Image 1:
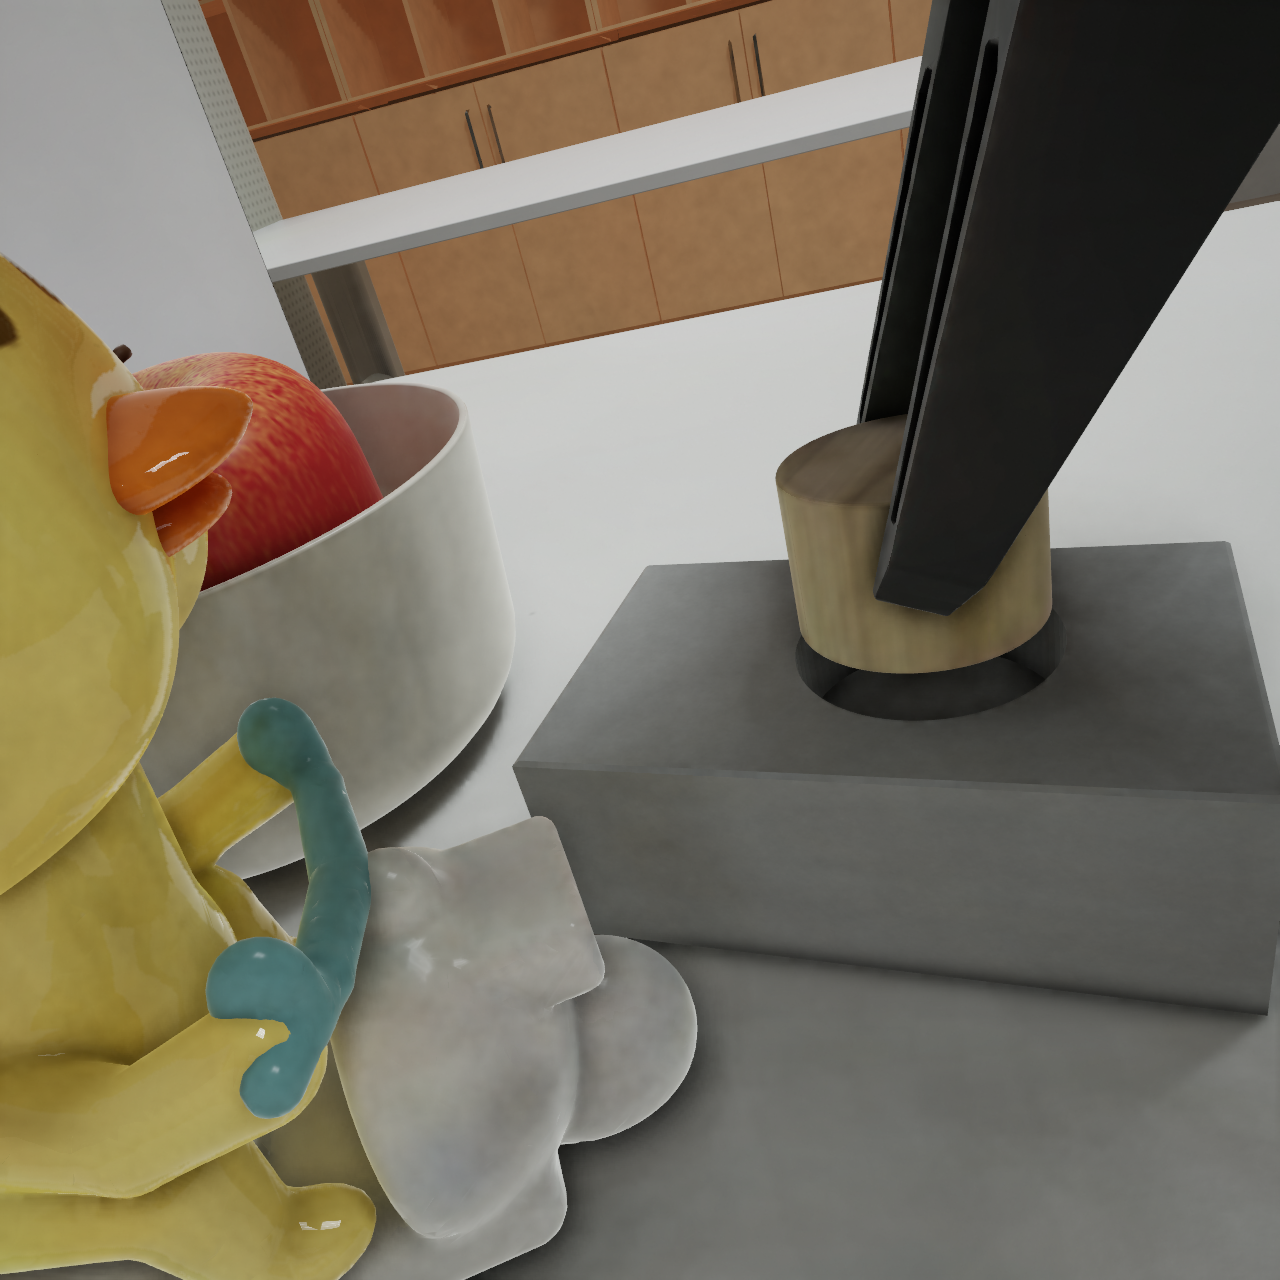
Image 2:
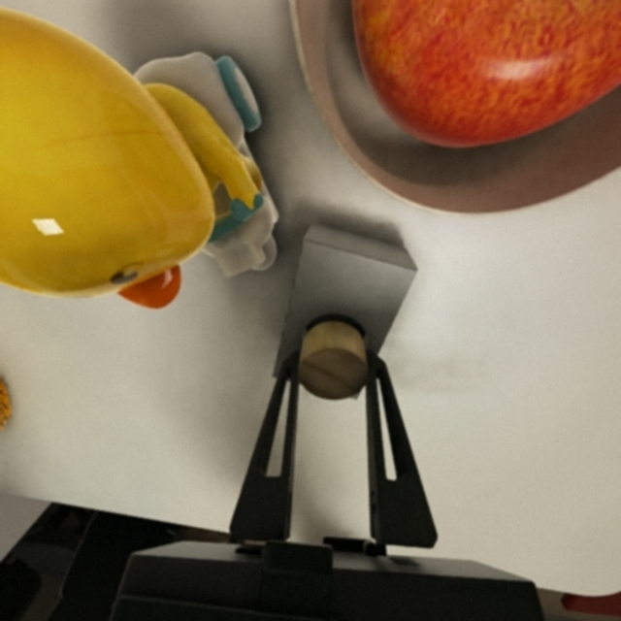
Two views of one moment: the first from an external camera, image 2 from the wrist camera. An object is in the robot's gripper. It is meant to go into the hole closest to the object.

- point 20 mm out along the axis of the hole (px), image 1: [911, 504]
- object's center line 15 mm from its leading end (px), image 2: [333, 366]
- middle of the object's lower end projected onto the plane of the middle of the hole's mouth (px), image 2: [333, 341]
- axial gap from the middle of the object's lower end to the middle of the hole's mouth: 4.9 mm
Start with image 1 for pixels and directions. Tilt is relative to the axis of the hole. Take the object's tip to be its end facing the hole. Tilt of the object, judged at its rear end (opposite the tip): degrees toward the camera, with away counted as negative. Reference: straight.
-3°
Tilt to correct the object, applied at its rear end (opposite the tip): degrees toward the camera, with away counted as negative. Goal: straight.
3°
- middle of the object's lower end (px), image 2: [333, 346]
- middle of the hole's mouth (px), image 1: [925, 641]
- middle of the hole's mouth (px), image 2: [334, 341]
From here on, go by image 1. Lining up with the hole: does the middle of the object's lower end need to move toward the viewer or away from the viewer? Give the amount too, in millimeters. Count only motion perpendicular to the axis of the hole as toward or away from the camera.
0.5 mm away
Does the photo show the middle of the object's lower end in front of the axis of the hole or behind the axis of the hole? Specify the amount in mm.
0.5 mm in front
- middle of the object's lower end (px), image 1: [921, 611]
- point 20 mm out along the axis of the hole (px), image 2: [332, 366]
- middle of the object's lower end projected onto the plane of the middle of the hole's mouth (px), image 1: [924, 643]
